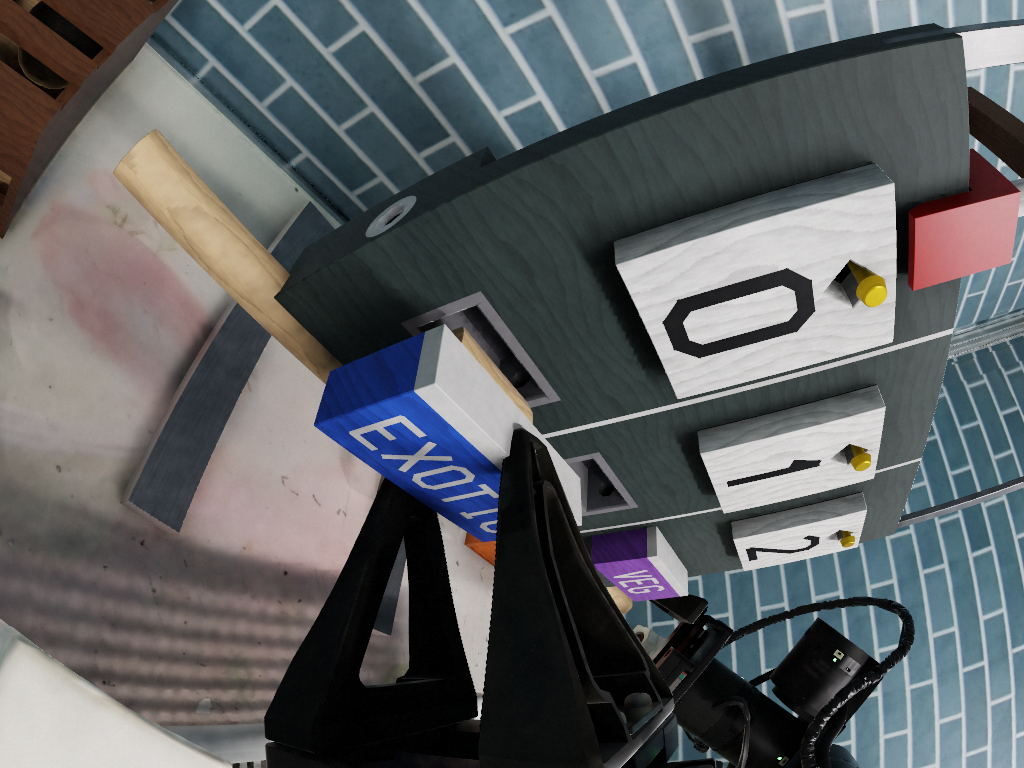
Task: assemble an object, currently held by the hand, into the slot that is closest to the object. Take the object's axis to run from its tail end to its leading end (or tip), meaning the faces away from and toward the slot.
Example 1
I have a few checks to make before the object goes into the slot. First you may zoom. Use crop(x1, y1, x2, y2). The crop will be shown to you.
crop(280, 260, 600, 580)
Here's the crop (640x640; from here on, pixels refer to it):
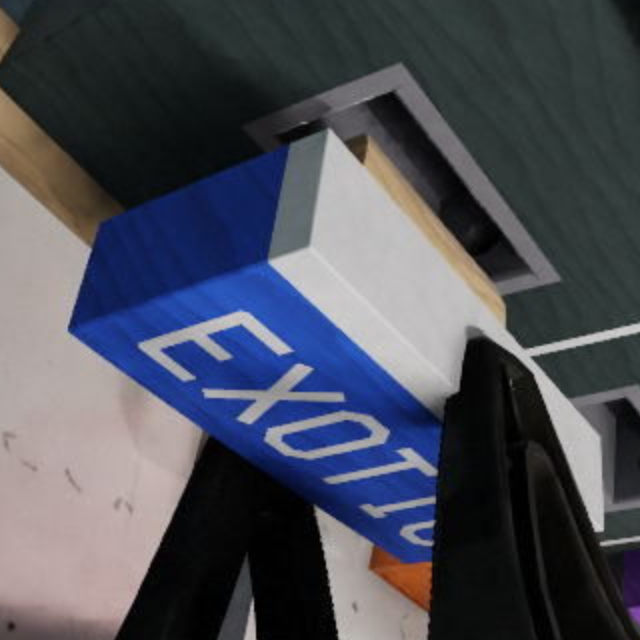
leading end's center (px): (390, 229)
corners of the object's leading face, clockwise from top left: (268, 166), (367, 127), (499, 285), (409, 311)
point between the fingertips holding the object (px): (368, 395)
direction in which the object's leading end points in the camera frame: [0.03, -0.78, 0.62]
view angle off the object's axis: 51°
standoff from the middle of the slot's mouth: 0.77 cm
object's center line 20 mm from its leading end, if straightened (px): (367, 341)
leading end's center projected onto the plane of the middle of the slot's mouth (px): (398, 190)
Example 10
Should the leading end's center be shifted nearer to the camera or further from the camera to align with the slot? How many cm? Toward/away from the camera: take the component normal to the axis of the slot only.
further, 0.30 cm
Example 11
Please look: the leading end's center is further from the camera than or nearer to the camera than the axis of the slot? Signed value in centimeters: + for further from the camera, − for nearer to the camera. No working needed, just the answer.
-0.30
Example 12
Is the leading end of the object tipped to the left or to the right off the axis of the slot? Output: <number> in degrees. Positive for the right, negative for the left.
-5
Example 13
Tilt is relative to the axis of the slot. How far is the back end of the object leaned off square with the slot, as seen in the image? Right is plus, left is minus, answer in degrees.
5°
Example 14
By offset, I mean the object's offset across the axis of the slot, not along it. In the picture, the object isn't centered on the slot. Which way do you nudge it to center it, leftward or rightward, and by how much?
Rightward, 2.3 mm
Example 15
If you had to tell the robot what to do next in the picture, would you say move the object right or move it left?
I'd say move it right.
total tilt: 5°
